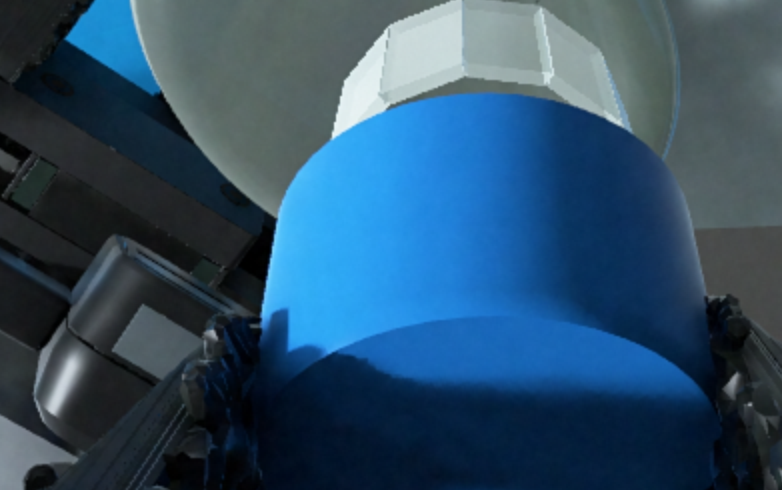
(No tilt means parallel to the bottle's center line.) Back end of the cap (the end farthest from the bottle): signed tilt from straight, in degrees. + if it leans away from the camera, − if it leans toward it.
17°

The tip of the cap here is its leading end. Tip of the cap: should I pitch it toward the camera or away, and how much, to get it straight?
Away, 17°

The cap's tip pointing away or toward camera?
toward
